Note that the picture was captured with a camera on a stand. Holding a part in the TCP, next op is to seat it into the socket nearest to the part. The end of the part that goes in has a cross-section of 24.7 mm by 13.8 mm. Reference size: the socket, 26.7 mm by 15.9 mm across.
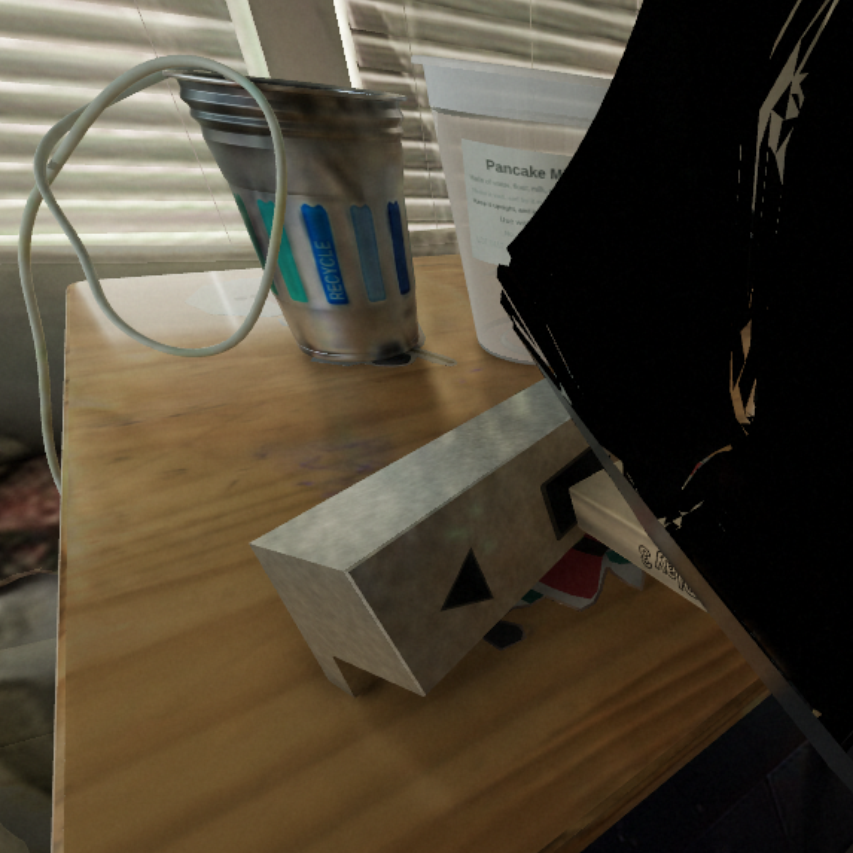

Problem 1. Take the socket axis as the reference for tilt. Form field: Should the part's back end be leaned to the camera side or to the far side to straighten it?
The back end should be leaned 15° to the far side.

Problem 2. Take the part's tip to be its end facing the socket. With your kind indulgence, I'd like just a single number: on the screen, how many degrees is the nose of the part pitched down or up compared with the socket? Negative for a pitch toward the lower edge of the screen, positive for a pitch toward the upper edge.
+15°

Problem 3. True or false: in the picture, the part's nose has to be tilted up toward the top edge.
False

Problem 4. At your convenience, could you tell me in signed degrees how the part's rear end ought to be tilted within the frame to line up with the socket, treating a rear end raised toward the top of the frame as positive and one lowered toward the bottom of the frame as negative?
+15°
